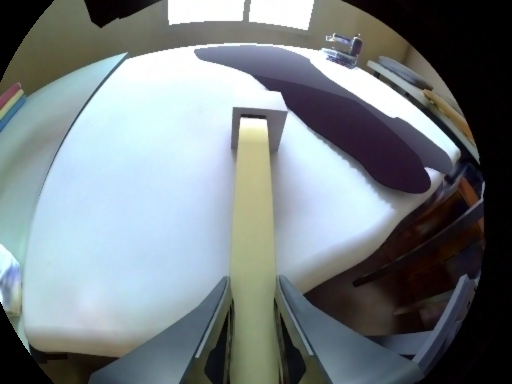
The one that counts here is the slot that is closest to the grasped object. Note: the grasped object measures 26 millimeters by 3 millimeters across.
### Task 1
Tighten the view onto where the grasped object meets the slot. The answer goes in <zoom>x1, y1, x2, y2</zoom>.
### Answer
<zoom>200, 80, 300, 180</zoom>
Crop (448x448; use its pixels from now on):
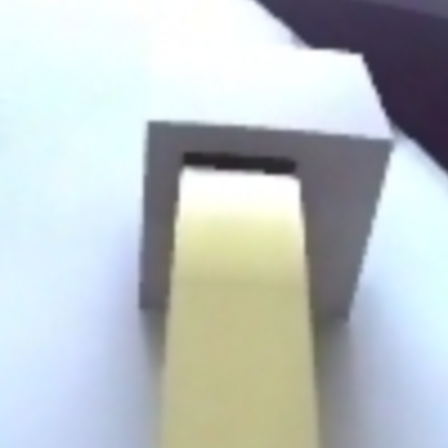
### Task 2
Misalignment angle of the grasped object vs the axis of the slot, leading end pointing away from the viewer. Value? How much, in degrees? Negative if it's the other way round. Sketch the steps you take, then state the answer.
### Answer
Leading end at (240, 177)
50 mm back along its center line: (239, 330)
If it were straight, that would be at (254, 324)
The difference has a component of 4.0 px away from the viewer
At about 4.12 px/mm, that's 4.0 / 4.12 = 1.0 mm
Its tail end leans asin(1.0 / 50) = 1° that way, so its leading end points toward the viewer
Answer: -1
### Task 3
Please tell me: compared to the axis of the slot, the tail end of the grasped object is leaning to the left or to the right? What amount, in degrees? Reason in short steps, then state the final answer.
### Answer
Leading end at (240, 177)
50 mm back along its center line: (239, 330)
If it were straight, that would be at (254, 324)
The difference has a component of 15.8 px to the left
At about 5.59 px/mm, that's 15.8 / 5.59 = 2.8 mm
Its tail end leans asin(2.8 / 50) = 3° that way, so its leading end points to the right
Answer: left, 3 deg
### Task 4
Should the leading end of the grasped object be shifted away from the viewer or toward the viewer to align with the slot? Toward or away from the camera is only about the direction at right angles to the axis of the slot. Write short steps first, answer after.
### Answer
Leading end at (240, 177), slot at (239, 163)
Gap along the axis ≈ 12.2 mm
Pushed straight in, it lands at (237, 150)
Its miss has a component of 12.9 px toward the viewer
Scale that way ≈ 3.59 px/mm
Offset = 12.9 / 3.59 = 3.6 mm
Answer: away
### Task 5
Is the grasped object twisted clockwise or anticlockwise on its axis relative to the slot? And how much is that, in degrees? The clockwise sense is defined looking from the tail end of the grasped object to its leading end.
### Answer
0 deg
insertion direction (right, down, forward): [-0.06, -0.80, 0.59]
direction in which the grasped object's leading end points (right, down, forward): [0.00, -0.82, 0.58]
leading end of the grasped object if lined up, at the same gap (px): (241, 190)
